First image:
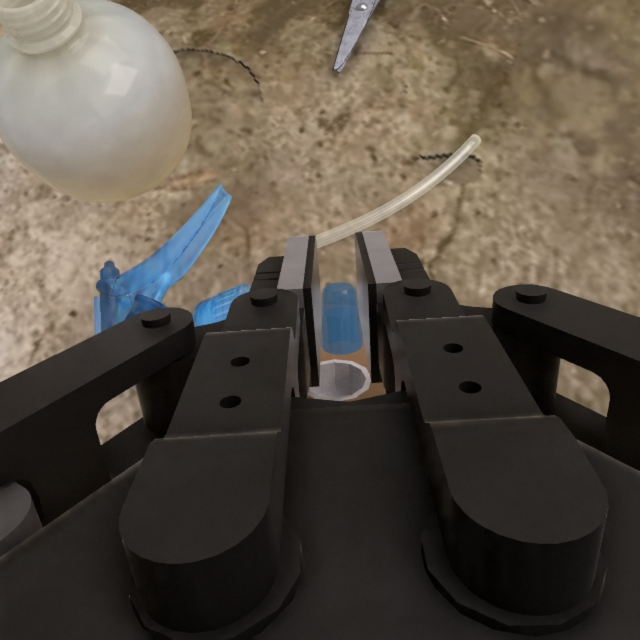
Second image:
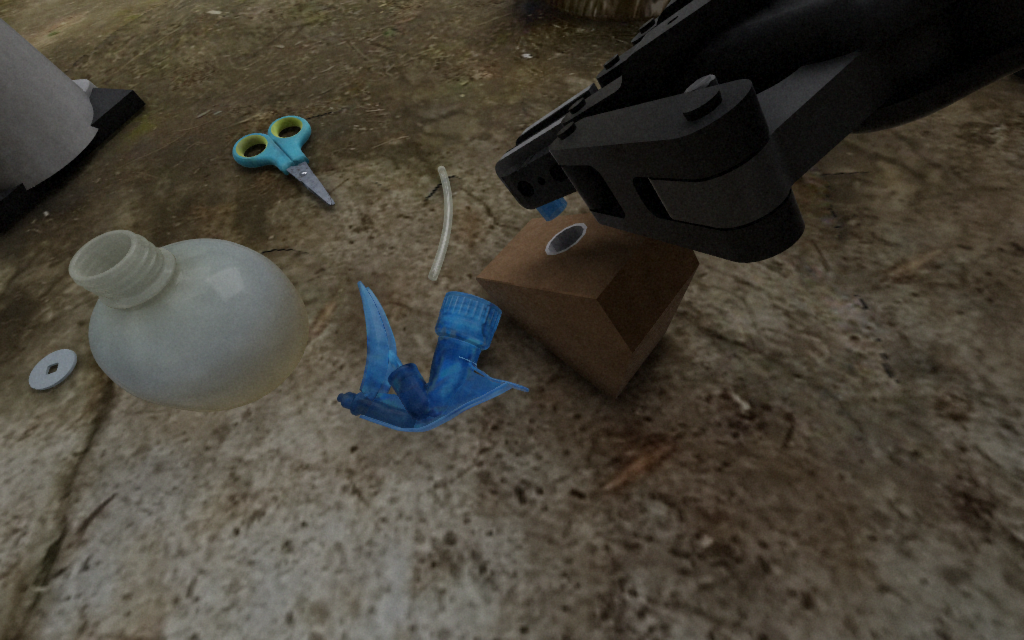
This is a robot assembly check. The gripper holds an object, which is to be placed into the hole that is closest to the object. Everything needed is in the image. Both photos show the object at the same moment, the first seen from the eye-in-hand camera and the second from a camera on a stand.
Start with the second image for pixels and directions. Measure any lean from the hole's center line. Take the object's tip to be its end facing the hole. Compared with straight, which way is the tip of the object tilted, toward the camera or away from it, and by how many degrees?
Toward the camera, 4.8°

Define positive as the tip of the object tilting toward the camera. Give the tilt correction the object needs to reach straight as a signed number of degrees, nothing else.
-4.8

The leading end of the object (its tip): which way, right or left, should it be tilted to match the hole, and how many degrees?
Left, 6.1°

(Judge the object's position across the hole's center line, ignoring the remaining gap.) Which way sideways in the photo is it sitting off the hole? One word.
right

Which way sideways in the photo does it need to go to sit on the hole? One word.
left
